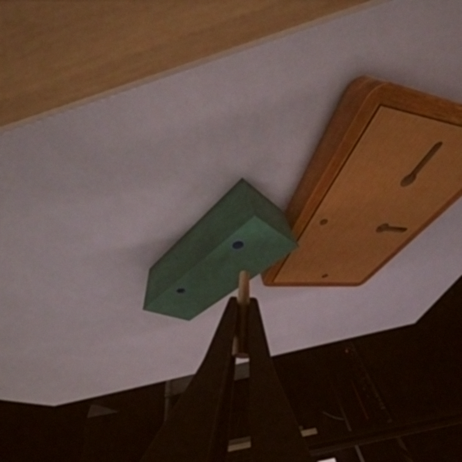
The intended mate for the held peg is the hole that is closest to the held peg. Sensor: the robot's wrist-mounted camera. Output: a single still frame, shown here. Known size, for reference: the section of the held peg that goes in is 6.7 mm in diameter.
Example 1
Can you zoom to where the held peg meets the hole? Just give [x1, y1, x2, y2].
[210, 220, 320, 330]
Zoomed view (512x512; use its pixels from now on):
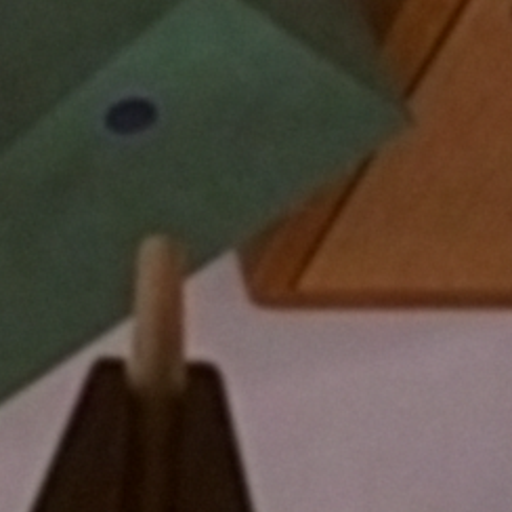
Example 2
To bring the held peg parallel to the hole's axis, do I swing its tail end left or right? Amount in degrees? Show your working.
Leading end at [161, 247]
20 mm back along its center line: [155, 412]
If it were straight, that would be at [197, 408]
The difference has a component of 41.4 px left
At about 9.63 px/mm, that's 41.4 / 9.63 = 4.3 mm
Its tail end leans asin(4.3 / 20) = 12° that way, so its leading end points right
Answer: right, 12°
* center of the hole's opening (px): [131, 116]
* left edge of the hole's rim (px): [103, 122]
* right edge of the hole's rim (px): [158, 110]
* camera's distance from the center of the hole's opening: 13.3 cm
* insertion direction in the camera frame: [-0.14, -0.69, 0.71]
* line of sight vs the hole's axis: 49°
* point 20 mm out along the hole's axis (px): [158, 241]
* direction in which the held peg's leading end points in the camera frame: [0.08, -0.71, 0.70]
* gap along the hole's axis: 20.9 mm
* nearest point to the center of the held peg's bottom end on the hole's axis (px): [159, 247]
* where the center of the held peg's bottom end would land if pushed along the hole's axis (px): [133, 117]
